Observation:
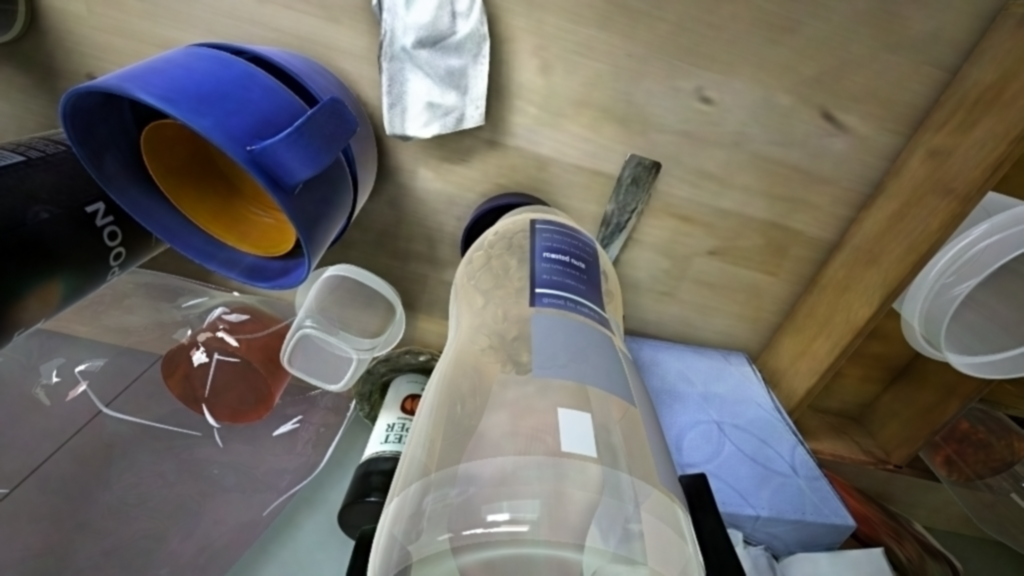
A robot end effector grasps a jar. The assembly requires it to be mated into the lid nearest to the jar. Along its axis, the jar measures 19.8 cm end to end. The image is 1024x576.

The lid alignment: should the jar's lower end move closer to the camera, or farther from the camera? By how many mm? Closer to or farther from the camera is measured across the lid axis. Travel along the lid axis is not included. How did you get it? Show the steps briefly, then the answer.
Leading end at (535, 253), lid at (513, 252)
Gap along the axis ≈ 2.3 mm
Pushed straight in, it lands at (535, 251)
Its miss has a component of 1.9 px closer to the camera
Scale that way ≈ 1.47 px/mm
Offset = 1.9 / 1.47 = 1.3 mm
Answer: 1.3 mm farther

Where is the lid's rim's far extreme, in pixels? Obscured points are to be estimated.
(512, 295)

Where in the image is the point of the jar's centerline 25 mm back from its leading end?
(535, 272)

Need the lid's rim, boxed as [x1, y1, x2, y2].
[463, 204, 564, 295]

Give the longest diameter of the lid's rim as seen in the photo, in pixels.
101

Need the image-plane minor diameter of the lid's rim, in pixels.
91

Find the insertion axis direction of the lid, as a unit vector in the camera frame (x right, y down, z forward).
[0.04, -0.51, 0.86]

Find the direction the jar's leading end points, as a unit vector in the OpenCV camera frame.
[0.04, -0.51, 0.86]
